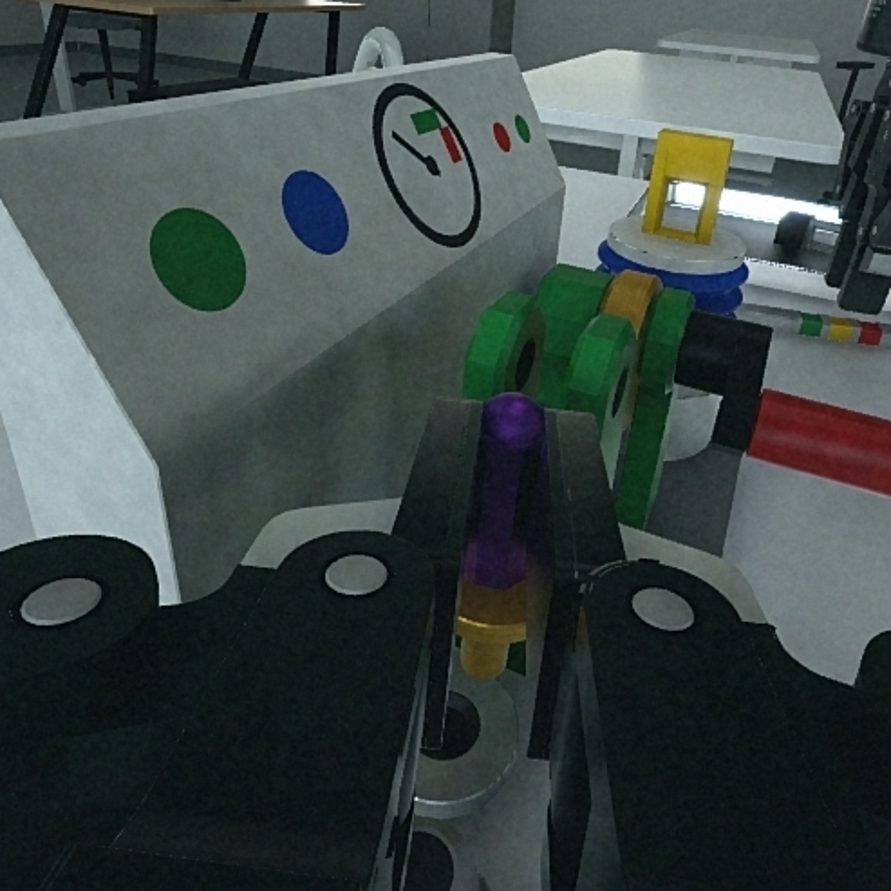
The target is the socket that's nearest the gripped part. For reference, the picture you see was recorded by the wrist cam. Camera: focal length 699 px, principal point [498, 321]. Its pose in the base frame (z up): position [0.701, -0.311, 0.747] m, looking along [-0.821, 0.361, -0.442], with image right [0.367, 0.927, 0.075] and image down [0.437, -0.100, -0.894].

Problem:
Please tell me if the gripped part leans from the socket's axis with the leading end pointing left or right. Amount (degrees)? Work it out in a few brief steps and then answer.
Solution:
Leading end at [482, 668]
50 mm back along its center line: [508, 448]
If it were straight, that would be at [505, 431]
The difference has a component of 4.2 px right
At about 7.13 px/mm, that's 4.2 / 7.13 = 0.6 mm
Its top leans asin(0.6 / 50) = 1° that way, so its leading end points left
Answer: Left, 1°

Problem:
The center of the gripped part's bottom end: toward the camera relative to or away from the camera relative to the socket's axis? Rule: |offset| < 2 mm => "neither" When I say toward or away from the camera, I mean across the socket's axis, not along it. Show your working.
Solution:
Leading end at [482, 668], socket at [444, 723]
Gap along the axis ≈ 7.9 mm
Pushed straight in, it lands at [479, 698]
Its miss has a component of 28.2 px away from the camera
Scale that way ≈ 5.36 px/mm
Offset = 28.2 / 5.36 = 5.3 mm
Answer: Away

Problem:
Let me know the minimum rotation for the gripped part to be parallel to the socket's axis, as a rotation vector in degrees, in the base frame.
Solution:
[-1, -4, 0]

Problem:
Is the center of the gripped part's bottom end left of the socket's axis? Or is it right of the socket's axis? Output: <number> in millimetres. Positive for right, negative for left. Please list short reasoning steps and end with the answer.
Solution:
Leading end at [482, 668], socket at [444, 723]
Gap along the axis ≈ 7.9 mm
Pushed straight in, it lands at [479, 698]
Its miss has a component of 33.0 px right
Scale that way ≈ 5.69 px/mm
Offset = 33.0 / 5.69 = 5.8 mm
Answer: 5.8

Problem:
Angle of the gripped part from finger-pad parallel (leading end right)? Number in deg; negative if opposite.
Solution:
1

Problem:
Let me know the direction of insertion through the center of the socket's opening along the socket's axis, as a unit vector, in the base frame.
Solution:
[0.00, 0.00, -1.00]

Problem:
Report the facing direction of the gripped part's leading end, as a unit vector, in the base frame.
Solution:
[-0.07, 0.02, -1.00]

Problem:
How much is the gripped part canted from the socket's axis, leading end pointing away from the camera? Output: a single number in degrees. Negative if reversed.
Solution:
4

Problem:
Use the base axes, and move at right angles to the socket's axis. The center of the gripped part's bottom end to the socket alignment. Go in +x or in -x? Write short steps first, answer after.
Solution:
Move right ≈ -5.8 mm, along [0.39, 0.92, 0.00]
Move away from the camera ≈ -5.2 mm, along [-0.92, 0.39, 0.00]
x: -5.8 × 0.39 + -5.2 × -0.92 = 2.5 mm
Answer: +x

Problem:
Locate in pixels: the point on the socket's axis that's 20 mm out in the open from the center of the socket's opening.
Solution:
[449, 643]

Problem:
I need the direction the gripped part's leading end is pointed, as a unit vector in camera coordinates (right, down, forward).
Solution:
[-0.08, 0.86, 0.51]
